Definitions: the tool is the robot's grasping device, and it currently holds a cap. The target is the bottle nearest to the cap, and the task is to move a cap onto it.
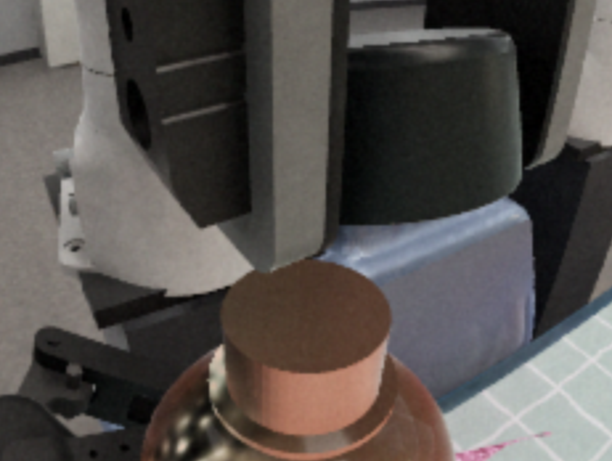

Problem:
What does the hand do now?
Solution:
Tilt the cap's top 10° right and 11° closer to the camera, pivoting on its lower end. Move the cap 9.7 mm left and 2.6 mm farther from the camera. Then slide it straight on.
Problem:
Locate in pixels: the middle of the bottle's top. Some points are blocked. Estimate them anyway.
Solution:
[306, 309]
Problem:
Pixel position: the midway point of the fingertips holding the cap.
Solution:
[389, 124]
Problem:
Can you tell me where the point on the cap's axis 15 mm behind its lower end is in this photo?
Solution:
[379, 51]
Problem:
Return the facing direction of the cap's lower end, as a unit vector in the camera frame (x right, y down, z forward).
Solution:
[0.13, 0.94, 0.32]
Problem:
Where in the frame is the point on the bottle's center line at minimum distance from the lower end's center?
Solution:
[312, 162]
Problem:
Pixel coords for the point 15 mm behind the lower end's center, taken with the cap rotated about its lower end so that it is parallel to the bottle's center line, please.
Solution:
[404, 55]
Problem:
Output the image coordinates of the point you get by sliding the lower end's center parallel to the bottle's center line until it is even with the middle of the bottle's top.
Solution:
[372, 327]
